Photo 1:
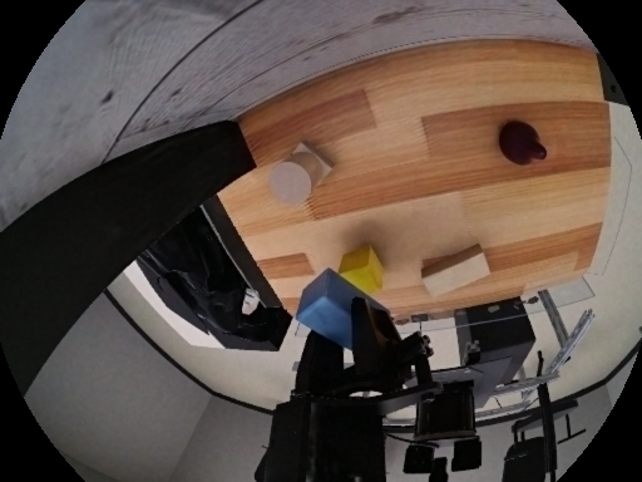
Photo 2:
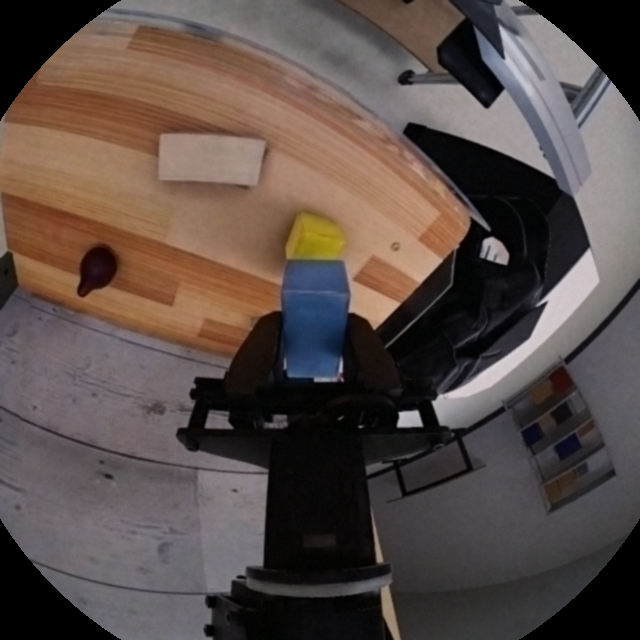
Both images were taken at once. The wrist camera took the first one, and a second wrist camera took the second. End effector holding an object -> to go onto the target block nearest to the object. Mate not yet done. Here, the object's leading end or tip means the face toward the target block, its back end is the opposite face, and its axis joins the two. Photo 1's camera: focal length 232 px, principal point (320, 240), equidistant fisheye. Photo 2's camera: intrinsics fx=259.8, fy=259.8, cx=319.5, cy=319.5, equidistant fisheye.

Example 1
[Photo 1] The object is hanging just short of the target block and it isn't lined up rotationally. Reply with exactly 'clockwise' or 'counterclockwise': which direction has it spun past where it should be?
counterclockwise
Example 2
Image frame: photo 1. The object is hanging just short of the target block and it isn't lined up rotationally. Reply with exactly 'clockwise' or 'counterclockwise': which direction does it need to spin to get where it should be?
clockwise
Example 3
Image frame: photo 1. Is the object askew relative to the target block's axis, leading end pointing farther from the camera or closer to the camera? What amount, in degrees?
Farther, 5°
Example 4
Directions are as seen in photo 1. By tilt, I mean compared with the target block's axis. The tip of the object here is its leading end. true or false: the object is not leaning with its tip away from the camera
false
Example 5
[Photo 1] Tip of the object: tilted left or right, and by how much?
Left by 8°
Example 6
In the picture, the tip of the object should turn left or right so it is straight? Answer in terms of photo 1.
right
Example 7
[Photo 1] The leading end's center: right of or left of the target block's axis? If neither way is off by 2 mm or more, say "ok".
Left
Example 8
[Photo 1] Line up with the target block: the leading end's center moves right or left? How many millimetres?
Right, 6.0 mm
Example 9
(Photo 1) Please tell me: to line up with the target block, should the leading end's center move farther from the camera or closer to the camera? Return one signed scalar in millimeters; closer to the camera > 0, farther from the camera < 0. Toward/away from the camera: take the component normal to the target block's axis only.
-12.5
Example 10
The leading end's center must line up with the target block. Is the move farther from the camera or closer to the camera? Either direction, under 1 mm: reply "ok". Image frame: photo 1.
Farther
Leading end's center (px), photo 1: (348, 300)
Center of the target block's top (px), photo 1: (359, 283)
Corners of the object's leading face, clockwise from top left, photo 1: (302, 289), (328, 265), (391, 310), (363, 328)
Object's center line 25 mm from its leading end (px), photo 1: (346, 328)
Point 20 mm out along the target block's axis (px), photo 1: (356, 300)
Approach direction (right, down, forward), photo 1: [0.25, -0.55, 0.79]
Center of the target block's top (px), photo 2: (317, 255)
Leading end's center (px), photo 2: (313, 305)
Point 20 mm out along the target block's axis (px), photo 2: (322, 274)
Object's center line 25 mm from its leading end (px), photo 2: (313, 337)
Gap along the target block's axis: 32.7 mm
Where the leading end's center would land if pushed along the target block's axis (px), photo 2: (306, 271)
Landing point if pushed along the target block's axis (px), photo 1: (354, 271)
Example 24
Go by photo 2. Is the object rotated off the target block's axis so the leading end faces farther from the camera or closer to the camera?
Farther
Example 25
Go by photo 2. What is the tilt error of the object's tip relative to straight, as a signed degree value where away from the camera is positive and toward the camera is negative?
+5°
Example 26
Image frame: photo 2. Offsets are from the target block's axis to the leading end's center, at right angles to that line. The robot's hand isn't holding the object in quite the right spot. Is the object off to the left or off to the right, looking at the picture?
It's off to the left.
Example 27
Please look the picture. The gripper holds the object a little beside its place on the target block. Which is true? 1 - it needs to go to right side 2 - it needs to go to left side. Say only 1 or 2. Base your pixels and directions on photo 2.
1
